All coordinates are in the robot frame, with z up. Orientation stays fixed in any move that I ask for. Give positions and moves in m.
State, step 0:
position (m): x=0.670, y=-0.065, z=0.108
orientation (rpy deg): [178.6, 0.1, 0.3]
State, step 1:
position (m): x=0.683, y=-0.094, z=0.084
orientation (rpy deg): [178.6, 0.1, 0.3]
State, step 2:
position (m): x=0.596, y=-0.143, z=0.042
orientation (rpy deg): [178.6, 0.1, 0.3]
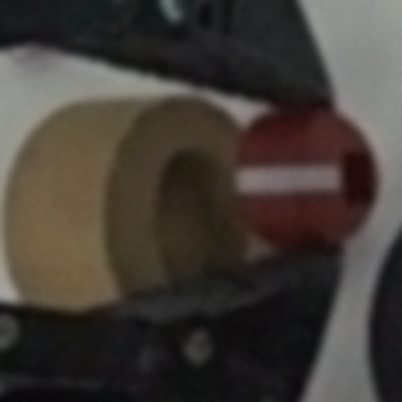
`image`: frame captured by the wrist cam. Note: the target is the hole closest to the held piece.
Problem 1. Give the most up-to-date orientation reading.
[178.6, 0.1, 0.3]
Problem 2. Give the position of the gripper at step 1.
x=0.683, y=-0.094, z=0.084
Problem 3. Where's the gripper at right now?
x=0.596, y=-0.143, z=0.042
